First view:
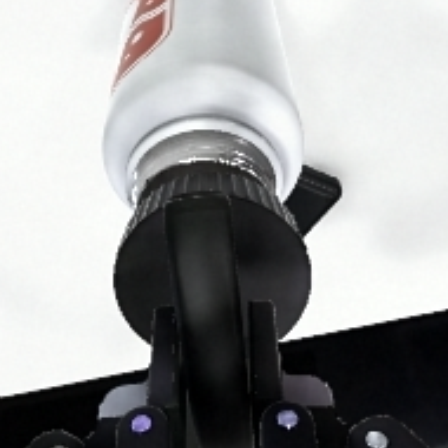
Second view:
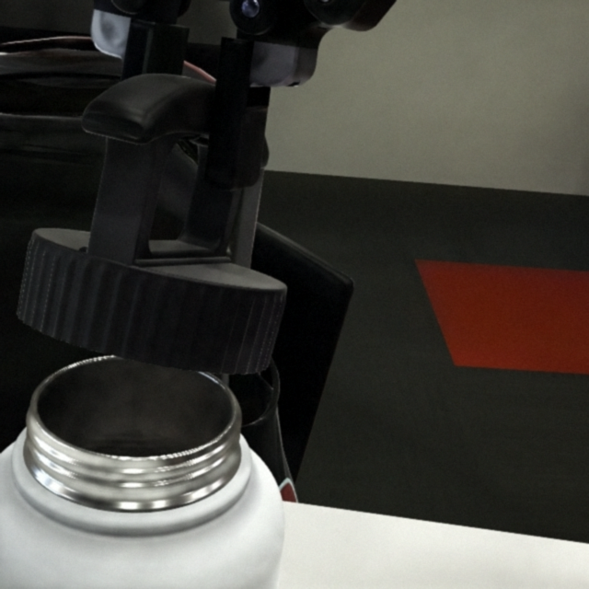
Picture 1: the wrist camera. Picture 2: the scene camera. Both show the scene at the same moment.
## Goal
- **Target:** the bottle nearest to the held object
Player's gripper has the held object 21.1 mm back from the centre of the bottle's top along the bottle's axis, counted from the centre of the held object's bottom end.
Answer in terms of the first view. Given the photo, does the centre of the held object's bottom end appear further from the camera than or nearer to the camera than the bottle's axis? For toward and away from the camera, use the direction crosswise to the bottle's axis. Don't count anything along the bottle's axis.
further
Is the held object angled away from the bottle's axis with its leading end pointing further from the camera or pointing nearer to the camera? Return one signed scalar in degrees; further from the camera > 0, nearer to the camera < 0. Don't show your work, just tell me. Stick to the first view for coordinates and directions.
+20
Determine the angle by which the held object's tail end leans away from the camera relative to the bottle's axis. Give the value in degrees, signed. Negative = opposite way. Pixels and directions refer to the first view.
-20
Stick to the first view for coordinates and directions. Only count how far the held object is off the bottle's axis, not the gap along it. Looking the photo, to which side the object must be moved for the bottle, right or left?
Left
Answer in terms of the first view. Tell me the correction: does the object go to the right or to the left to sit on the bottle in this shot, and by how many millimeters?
To the left, 2.4 millimeters
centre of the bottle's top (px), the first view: [204, 214]
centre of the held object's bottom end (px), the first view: [211, 255]
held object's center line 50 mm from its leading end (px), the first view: [214, 336]
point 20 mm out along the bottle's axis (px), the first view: [204, 251]
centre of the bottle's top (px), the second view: [135, 402]
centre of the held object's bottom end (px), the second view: [144, 338]
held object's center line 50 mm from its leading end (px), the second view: [185, 155]
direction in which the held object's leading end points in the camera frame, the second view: [-0.23, 0.97, 0.11]
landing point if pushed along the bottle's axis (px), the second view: [141, 406]
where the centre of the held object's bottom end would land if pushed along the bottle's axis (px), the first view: [210, 216]
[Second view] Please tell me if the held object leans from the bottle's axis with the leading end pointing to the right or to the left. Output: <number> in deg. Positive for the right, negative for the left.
-9
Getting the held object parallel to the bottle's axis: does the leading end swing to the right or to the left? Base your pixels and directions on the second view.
right
